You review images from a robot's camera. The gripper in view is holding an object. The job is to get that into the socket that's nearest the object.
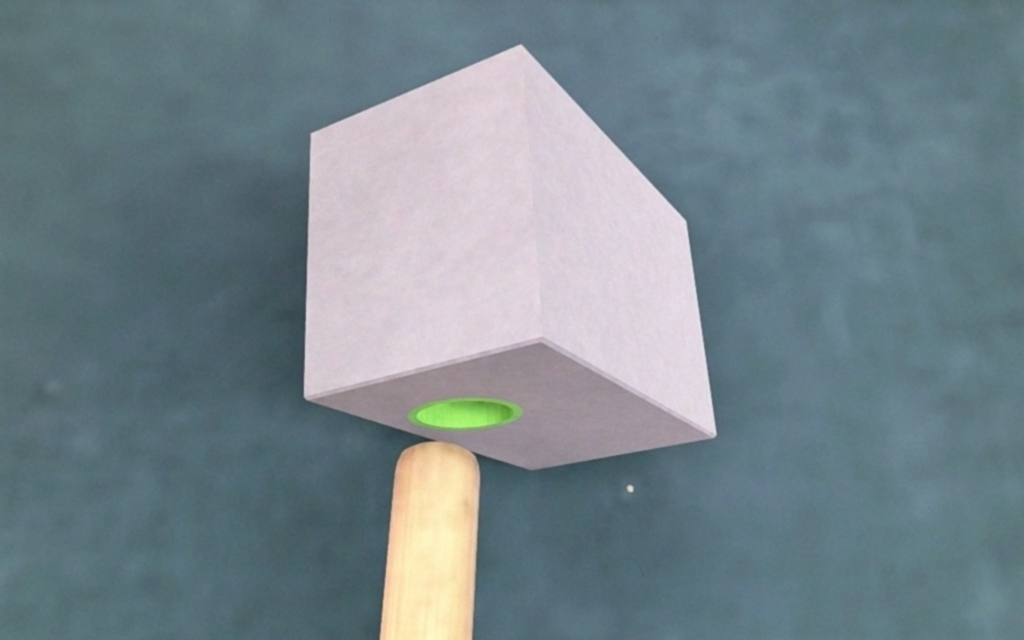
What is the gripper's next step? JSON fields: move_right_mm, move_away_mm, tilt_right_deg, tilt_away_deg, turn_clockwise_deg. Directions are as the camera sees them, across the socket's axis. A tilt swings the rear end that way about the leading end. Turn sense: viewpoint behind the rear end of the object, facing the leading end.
{"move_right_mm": 5.1, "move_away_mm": 0.5, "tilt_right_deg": 6, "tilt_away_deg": 9, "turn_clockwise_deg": 0}
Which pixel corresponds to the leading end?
(439, 450)
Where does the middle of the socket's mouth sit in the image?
(465, 414)
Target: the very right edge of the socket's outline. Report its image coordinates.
(514, 412)
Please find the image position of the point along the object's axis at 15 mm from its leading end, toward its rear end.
(433, 529)
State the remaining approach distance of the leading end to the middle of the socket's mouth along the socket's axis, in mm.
7 mm
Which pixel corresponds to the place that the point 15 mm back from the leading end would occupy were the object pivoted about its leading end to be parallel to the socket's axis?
(441, 532)
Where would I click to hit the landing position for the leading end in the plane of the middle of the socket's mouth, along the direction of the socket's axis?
(438, 415)
